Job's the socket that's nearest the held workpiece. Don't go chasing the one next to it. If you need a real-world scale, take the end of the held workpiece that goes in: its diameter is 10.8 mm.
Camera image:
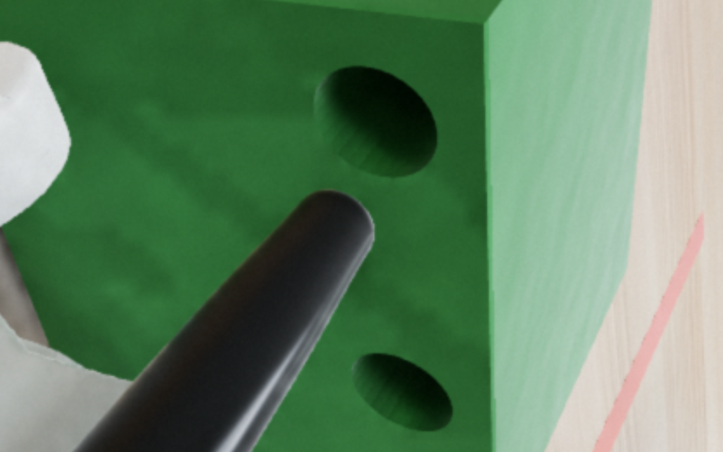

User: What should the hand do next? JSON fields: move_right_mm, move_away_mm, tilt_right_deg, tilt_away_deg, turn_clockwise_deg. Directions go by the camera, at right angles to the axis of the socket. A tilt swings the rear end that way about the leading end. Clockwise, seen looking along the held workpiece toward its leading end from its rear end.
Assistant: {"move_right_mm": -2.8, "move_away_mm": 4.0, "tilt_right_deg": 0, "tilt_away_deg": -1, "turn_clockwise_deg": 0}
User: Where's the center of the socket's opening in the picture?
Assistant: (373, 123)
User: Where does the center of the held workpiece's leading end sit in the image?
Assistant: (345, 210)
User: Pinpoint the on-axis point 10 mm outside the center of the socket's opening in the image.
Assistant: (327, 182)
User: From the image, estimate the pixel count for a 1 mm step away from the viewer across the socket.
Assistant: 7.4
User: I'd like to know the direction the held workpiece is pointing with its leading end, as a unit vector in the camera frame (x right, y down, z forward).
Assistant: [0.56, -0.60, 0.56]
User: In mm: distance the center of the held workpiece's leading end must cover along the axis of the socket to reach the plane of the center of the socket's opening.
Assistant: 15 mm
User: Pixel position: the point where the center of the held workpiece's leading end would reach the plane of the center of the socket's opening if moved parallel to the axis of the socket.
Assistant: (415, 116)
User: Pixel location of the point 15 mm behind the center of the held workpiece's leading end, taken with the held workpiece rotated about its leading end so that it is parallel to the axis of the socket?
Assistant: (261, 325)
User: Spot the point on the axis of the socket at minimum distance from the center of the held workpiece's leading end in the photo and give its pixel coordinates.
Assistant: (302, 215)
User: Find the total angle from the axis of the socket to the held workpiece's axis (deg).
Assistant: 1°
